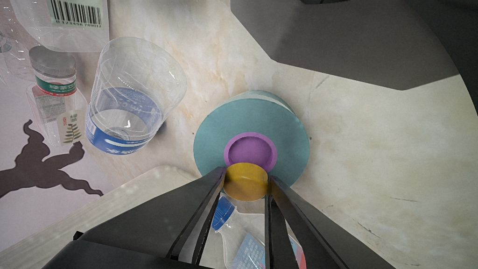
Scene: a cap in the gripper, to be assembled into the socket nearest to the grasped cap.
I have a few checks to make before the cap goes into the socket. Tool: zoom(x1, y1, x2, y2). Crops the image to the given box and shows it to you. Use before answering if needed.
zoom(190, 110, 310, 230)
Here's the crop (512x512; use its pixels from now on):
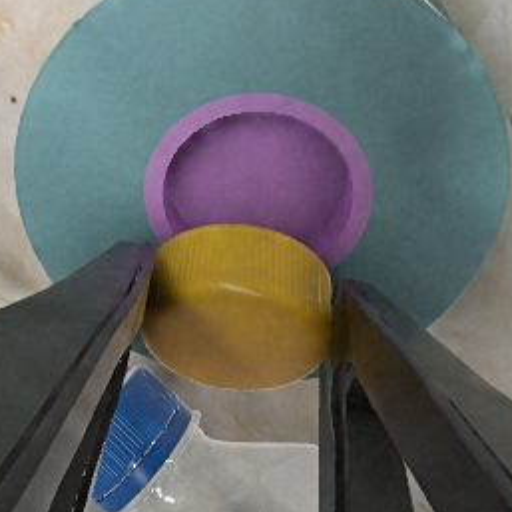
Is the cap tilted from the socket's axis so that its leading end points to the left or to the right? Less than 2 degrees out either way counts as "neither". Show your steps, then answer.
Leading end at (238, 283)
10 mm back along its center line: (233, 339)
If it were straight, that would be at (237, 326)
The difference has a component of 4.0 px to the left
At about 6.64 px/mm, that's 4.0 / 6.64 = 0.6 mm
Its rear end leans asin(0.6 / 10) = 3° that way, so its leading end points to the right
Answer: right
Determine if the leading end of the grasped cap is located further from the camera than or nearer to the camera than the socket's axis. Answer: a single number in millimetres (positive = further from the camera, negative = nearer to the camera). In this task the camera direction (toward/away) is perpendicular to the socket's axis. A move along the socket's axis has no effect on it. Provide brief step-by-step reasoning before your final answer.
Leading end at (238, 283), socket at (257, 198)
Gap along the axis ≈ 5.2 mm
Pushed straight in, it lands at (238, 264)
Its miss has a component of 65.7 px further from the camera
Scale that way ≈ 5.1 px/mm
Offset = 65.7 / 5.1 = 12.9 mm
Answer: 12.9
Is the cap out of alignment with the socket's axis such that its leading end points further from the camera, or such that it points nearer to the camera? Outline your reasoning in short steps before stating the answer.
If it were straight, the cap would be seen about 38° from end-on
It's seen about 54° from end-on
Its rear end leans 54 - 38 = 16° further from the camera, so its leading end points nearer to the camera
Answer: nearer
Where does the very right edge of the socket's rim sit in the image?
(353, 199)
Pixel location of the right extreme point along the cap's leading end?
(331, 289)
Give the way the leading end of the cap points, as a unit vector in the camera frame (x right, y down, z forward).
[0.10, -0.64, 0.76]
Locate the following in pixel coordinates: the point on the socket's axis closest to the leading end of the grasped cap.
(257, 216)
